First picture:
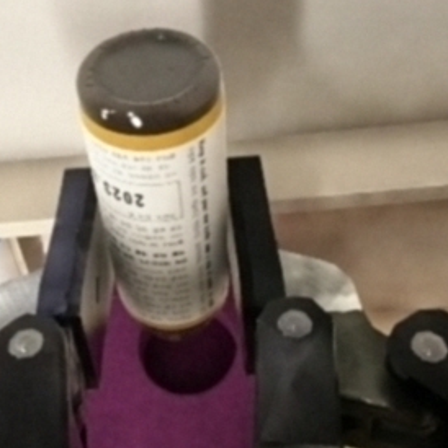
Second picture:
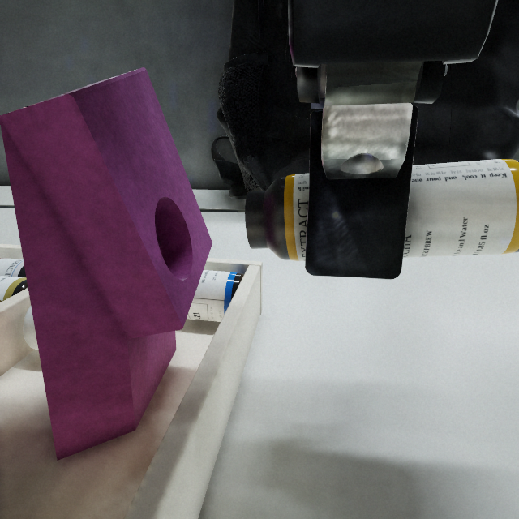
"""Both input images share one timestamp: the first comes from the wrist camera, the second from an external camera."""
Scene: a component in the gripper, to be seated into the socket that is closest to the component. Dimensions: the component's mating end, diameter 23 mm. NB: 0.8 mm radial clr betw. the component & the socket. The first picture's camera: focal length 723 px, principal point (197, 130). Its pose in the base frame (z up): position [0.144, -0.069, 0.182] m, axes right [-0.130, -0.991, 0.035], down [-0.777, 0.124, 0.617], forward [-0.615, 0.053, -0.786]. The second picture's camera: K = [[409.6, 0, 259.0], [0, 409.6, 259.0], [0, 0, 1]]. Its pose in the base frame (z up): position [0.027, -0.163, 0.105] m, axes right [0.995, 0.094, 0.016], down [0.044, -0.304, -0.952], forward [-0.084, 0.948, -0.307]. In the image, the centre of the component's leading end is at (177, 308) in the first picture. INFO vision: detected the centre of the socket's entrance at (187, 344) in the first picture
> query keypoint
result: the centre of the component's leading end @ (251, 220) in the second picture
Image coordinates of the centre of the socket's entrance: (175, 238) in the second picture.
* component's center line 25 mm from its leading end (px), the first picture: (168, 240)
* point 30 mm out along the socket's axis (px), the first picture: (174, 295)
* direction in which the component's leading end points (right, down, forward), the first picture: [0.05, 0.71, 0.70]
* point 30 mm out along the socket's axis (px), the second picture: (274, 215)
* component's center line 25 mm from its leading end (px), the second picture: (342, 215)
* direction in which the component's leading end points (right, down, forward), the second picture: [-0.98, 0.04, 0.19]
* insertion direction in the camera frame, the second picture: [-0.96, 0.20, 0.20]
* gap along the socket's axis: 23.2 mm
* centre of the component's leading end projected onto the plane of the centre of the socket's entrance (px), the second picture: (175, 237)
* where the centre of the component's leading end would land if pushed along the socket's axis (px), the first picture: (186, 344)

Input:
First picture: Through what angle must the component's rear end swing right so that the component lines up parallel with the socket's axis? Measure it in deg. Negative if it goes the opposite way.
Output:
-4

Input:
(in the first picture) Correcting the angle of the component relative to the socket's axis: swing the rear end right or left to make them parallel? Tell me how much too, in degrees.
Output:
4° left

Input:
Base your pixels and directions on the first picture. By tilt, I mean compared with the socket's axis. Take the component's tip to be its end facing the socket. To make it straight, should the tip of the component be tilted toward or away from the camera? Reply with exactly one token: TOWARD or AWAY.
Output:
AWAY

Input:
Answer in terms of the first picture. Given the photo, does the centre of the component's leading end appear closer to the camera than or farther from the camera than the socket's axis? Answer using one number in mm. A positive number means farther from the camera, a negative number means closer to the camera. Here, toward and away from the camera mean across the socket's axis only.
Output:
-0.1

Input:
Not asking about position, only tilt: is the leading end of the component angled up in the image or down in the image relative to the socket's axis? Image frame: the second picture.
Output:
up
